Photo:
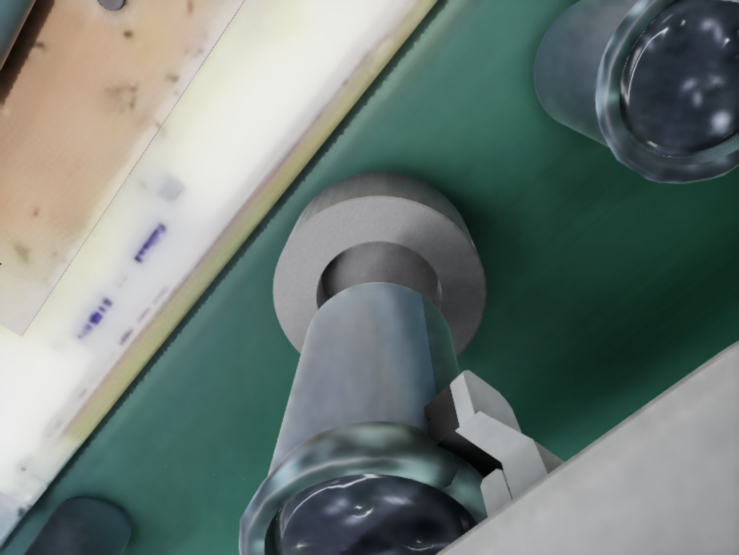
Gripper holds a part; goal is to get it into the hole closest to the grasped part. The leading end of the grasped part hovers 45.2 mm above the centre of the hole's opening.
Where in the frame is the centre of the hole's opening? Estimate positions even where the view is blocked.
(379, 300)

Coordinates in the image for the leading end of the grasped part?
(378, 344)

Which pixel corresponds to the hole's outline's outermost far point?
(377, 352)

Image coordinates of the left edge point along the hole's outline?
(316, 298)

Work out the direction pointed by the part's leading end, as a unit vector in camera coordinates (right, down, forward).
[0.03, -0.42, 0.91]

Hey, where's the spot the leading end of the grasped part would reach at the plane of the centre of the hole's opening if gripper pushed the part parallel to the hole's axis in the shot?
(380, 294)

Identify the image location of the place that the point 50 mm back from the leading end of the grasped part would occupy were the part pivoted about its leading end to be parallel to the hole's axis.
(376, 429)

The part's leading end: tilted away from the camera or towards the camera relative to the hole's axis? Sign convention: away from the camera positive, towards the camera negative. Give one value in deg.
+1

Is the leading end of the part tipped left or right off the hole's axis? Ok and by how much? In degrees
0°

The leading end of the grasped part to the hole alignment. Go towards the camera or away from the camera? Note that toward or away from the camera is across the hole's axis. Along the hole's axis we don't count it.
Away

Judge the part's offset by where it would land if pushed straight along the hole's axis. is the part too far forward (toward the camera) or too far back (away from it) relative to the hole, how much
too far forward, 3 mm
